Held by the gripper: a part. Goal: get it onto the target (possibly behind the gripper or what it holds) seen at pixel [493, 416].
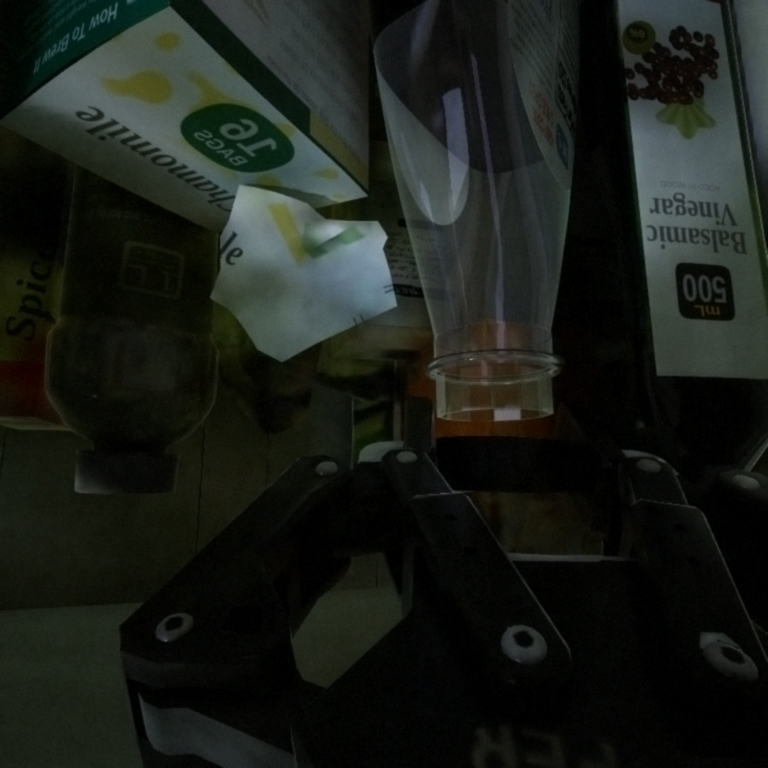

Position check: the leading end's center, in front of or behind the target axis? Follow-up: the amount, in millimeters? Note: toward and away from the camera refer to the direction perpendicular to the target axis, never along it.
Unclear from this view: somewhere between 1.0 mm in front and 10.0 mm behind. A closer look or another angle would help.
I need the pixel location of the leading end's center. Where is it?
(495, 439)
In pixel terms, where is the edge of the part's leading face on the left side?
(432, 439)
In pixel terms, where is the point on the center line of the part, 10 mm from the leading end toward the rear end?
(496, 473)
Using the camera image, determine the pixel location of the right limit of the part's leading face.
(561, 439)
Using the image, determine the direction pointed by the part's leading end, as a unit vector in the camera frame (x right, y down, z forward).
[0.02, -0.99, 0.16]
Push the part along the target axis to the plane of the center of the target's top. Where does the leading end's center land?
(495, 418)
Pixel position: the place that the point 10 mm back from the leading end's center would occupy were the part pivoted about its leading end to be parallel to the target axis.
(496, 473)
